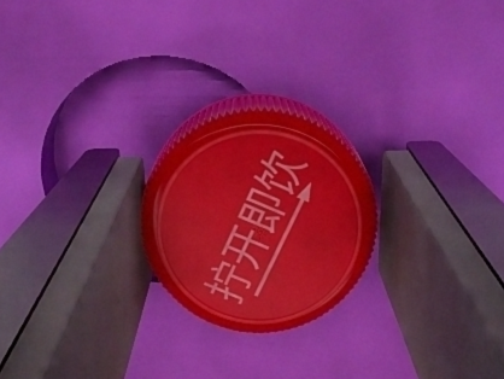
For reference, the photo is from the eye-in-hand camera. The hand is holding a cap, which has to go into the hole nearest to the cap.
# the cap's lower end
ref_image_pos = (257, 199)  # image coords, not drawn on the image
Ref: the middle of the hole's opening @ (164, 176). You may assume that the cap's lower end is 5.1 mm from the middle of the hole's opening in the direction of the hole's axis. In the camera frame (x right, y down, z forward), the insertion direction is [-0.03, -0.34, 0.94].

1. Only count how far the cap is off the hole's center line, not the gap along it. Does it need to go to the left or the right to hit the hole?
left
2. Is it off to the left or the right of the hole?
right
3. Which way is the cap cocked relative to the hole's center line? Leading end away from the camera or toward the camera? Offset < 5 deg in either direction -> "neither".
Away
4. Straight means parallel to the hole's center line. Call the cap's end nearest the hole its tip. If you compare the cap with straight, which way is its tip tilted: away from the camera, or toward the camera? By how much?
Away from the camera, 6 degrees
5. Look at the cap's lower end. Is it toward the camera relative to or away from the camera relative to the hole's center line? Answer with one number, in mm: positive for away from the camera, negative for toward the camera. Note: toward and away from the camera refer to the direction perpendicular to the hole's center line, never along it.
0.3
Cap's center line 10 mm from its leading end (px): (259, 223)
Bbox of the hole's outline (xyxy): [40, 55, 285, 283]
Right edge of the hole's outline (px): (284, 185)
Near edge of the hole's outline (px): (170, 56)
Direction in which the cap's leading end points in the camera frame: [-0.01, -0.24, 0.97]
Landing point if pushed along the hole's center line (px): (256, 185)
